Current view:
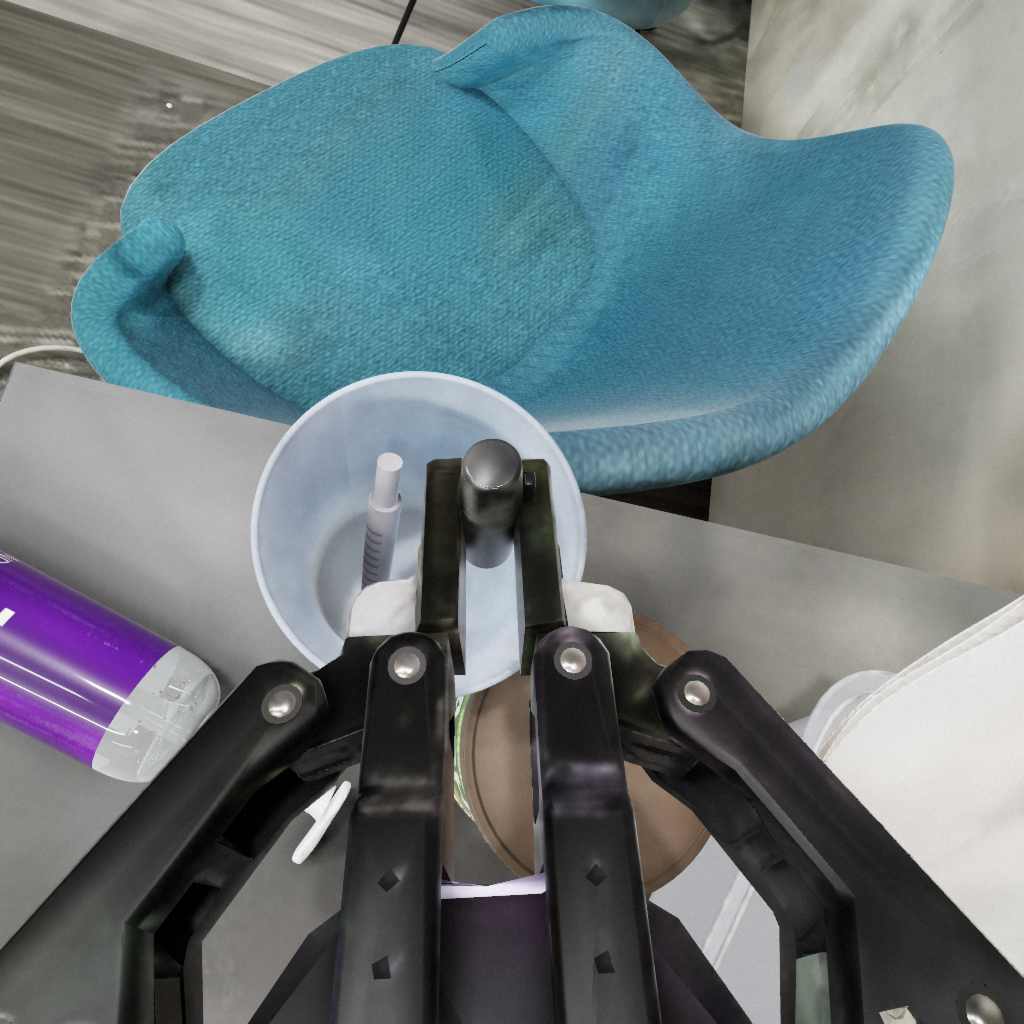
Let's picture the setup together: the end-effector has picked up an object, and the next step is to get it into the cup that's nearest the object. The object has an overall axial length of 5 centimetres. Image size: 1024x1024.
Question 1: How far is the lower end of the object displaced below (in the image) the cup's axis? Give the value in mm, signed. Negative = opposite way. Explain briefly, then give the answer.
Leading end at (486, 543), cup at (428, 527)
Gap along the axis ≈ 26.5 mm
Pushed straight in, it lands at (466, 560)
Its miss has a component of 31.6 px toward the bottom of the picture
Scale that way ≈ 3.66 px/mm
Offset = 31.6 / 3.66 = 8.6 mm
Answer: 8.6
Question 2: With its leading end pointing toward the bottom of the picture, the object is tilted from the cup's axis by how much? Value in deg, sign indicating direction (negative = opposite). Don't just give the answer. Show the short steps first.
Leading end at (486, 543)
30 mm back along its center line: (489, 501)
If it were straight, that would be at (518, 515)
The difference has a component of 12.5 px toward the top of the picture
At about 5.1 px/mm, that's 12.5 / 5.1 = 2.5 mm
Its tail end leans asin(2.5 / 30) = 5° that way, so its leading end points toward the bottom of the picture
Answer: 5
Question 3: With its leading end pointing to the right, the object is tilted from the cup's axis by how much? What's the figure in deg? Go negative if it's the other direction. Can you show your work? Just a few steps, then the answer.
Leading end at (486, 543)
30 mm back along its center line: (489, 501)
If it were straight, that would be at (518, 515)
The difference has a component of 28.2 px to the left
At about 5.12 px/mm, that's 28.2 / 5.12 = 5.5 mm
Its tail end leans asin(5.5 / 30) = 11° that way, so its leading end points to the right
Answer: 11
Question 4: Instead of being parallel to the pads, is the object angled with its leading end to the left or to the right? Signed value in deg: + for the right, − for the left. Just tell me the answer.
-1
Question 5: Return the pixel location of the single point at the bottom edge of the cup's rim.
(423, 694)
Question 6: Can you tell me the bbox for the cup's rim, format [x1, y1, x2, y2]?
[258, 377, 580, 692]
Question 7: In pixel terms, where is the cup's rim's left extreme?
(257, 518)
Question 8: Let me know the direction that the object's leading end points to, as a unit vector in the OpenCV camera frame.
[-0.05, 0.31, 0.95]
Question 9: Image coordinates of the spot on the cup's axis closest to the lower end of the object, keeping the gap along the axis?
(442, 504)
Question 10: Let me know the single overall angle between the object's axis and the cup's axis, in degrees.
12
